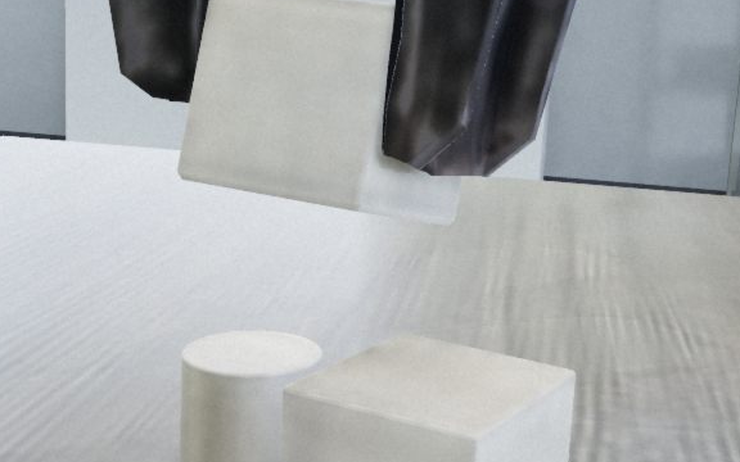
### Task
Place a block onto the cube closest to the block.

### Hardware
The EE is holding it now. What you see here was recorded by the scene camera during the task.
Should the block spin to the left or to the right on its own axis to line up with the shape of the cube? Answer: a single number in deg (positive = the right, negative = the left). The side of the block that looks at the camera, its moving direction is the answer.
-3
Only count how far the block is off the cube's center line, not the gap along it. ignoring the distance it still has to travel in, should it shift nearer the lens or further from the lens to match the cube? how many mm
nearer the lens, 16.7 mm
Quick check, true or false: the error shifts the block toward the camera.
False
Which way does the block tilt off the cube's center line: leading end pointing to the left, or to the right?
left
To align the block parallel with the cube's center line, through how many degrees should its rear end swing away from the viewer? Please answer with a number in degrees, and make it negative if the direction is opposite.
-11
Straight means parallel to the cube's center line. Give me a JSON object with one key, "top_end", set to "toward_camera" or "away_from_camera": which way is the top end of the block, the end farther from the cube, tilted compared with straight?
{"top_end": "away_from_camera"}
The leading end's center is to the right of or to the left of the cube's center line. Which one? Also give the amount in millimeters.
left, 17.0 mm
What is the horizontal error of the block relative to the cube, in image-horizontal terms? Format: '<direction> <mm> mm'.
left 17.0 mm
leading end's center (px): [322, 204]
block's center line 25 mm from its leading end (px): [352, 33]
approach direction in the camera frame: [-0.08, 0.97, 0.21]
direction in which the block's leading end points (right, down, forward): [-0.18, 0.98, 0.00]
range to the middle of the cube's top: 16.6 cm
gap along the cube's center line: 19.9 mm
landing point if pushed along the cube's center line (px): [317, 335]
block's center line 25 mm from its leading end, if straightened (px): [329, 29]
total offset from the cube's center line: 23.8 mm
